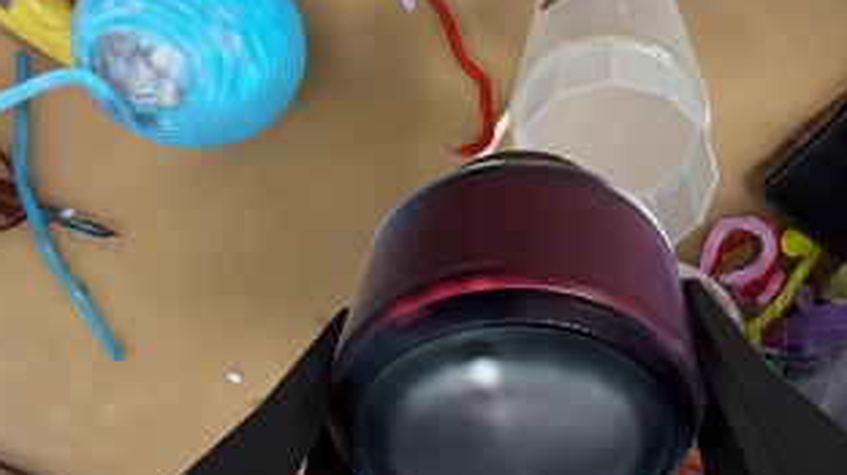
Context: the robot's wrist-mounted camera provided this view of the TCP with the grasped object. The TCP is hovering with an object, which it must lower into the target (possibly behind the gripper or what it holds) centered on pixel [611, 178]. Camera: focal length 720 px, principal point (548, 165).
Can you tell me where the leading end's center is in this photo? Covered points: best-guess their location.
(523, 224)
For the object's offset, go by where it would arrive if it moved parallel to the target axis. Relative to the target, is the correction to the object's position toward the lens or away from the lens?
Away from the lens
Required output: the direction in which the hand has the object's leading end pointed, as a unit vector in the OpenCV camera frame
[-0.01, -0.52, 0.86]
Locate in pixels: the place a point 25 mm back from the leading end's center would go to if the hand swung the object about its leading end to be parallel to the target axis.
(513, 285)
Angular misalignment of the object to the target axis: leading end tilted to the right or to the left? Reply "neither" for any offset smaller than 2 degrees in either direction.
Left
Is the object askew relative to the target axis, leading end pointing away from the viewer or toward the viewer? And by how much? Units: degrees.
3 degrees toward
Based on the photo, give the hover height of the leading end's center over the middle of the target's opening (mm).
32.5
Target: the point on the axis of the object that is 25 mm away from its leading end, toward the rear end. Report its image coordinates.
(521, 290)
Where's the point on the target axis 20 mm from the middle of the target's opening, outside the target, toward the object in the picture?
(613, 214)
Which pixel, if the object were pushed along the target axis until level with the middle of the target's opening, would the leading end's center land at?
(533, 164)
